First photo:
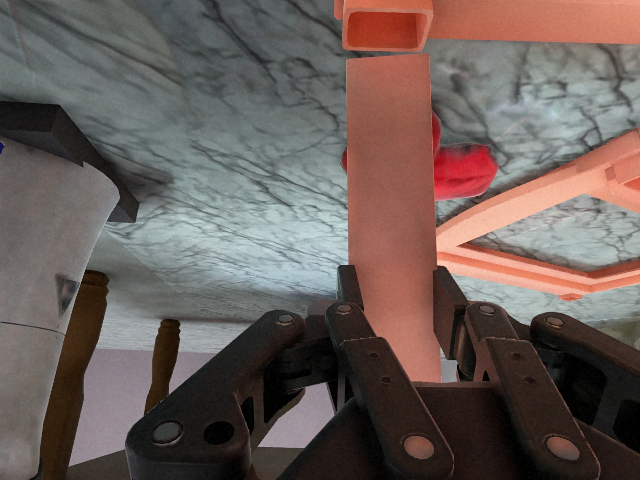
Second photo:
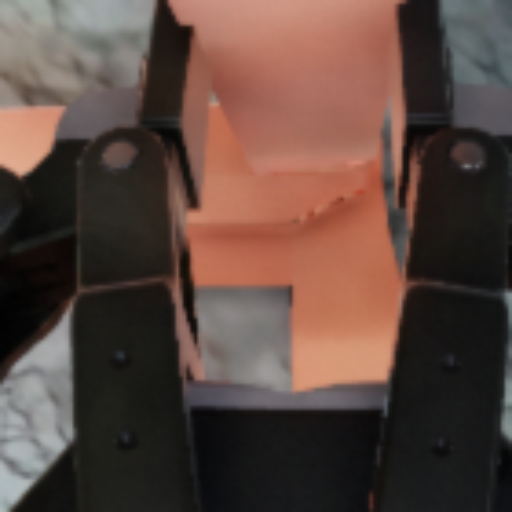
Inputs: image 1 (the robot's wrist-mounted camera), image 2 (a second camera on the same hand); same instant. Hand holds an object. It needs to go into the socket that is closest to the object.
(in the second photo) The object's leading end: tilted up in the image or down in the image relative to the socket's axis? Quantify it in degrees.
Down, 14.5 deg

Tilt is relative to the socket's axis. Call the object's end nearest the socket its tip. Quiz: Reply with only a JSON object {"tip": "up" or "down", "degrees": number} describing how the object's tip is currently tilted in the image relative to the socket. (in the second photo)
{"tip": "down", "degrees": 14.5}

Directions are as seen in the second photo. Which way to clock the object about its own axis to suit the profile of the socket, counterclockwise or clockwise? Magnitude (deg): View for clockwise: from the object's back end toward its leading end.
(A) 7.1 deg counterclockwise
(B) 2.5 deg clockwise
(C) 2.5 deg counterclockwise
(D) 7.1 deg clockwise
D

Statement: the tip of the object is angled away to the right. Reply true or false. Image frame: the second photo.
true

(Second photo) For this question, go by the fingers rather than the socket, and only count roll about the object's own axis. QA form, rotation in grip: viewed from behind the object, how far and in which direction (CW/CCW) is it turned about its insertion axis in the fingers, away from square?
7.6° CCW
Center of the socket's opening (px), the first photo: (385, 30)
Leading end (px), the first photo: (386, 68)
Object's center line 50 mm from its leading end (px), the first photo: (389, 175)
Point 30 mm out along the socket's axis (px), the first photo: (387, 80)
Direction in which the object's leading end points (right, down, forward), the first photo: [0.00, -0.99, 0.12]
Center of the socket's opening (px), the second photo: (309, 134)
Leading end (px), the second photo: (310, 134)
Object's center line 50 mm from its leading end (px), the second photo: (303, 81)
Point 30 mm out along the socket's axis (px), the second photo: (310, 135)
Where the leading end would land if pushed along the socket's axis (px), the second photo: (310, 133)
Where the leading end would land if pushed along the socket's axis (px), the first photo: (385, 31)

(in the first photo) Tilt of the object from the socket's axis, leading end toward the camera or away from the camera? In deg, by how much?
Toward, 14.6 deg

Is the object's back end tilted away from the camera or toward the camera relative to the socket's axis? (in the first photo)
Away
